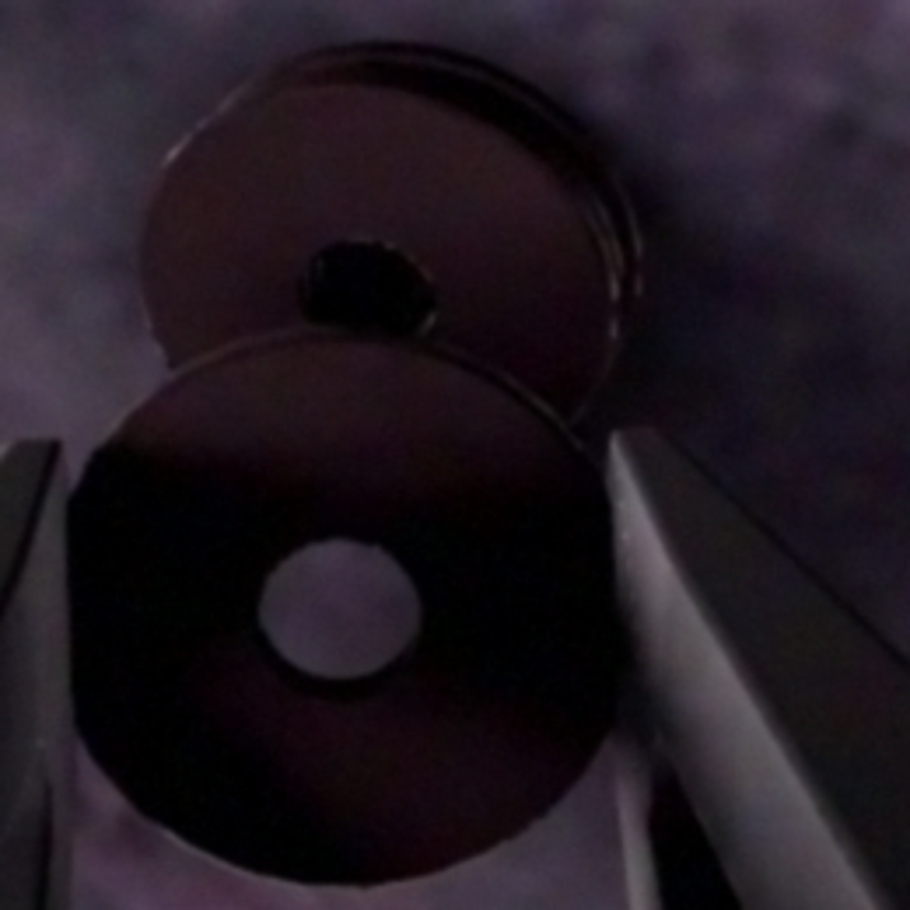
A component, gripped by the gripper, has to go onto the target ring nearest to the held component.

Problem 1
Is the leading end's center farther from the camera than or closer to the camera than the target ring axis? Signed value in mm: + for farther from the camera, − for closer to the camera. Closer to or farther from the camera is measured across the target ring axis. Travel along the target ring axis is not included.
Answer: 0.4

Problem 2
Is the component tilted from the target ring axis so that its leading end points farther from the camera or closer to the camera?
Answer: farther

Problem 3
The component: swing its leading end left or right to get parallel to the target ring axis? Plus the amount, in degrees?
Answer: right, 7 degrees

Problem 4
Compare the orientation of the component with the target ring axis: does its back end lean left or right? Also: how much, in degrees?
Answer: right, 7 degrees

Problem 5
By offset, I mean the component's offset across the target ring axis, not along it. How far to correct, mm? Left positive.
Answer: 3.1 mm

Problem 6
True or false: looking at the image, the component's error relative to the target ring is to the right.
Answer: True
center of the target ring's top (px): (367, 300)
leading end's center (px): (339, 600)
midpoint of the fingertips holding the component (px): (337, 529)
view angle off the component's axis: 25 degrees
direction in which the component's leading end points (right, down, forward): [0.04, -0.14, 0.99]
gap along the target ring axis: 24.4 mm
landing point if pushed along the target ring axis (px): (415, 320)
